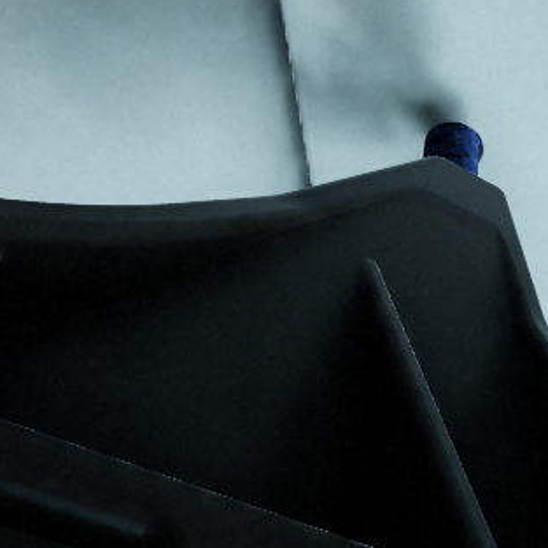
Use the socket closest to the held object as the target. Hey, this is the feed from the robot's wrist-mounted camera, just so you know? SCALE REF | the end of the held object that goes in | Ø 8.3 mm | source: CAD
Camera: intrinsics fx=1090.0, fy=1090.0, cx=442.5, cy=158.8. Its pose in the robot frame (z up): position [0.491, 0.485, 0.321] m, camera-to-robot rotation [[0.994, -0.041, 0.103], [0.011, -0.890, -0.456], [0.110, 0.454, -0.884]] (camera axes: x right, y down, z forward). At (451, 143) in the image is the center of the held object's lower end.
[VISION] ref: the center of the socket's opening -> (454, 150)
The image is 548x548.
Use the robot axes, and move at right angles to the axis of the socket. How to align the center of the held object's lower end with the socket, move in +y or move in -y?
-y

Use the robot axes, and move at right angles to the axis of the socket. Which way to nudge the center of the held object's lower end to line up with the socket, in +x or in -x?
+x

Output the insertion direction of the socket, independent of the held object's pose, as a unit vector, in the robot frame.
[0.00, 0.00, -1.00]

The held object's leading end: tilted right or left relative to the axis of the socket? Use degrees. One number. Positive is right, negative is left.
11

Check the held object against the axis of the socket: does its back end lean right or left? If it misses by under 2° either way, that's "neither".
left

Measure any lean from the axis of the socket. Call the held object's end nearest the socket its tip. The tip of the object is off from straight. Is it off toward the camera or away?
toward

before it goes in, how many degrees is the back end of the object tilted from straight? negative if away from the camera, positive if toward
-7°

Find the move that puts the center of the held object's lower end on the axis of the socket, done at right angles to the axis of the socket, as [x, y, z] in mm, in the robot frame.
[0.9, -3.4, 0.0]

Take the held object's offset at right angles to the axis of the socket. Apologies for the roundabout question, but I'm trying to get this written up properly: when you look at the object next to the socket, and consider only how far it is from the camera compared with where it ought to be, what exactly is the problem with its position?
It's too close to the camera

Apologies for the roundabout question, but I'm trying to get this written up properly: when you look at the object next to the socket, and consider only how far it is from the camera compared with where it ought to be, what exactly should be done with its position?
Move it farther from the camera

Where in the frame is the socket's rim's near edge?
(447, 125)

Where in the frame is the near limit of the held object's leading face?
(445, 120)

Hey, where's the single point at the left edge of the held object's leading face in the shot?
(424, 147)

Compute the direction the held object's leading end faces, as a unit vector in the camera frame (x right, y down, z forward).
[0.05, -0.60, 0.80]

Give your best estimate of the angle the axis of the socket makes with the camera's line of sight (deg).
28

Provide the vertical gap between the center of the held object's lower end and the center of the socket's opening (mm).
4.2

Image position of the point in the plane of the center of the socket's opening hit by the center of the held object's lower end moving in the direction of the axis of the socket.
(448, 130)
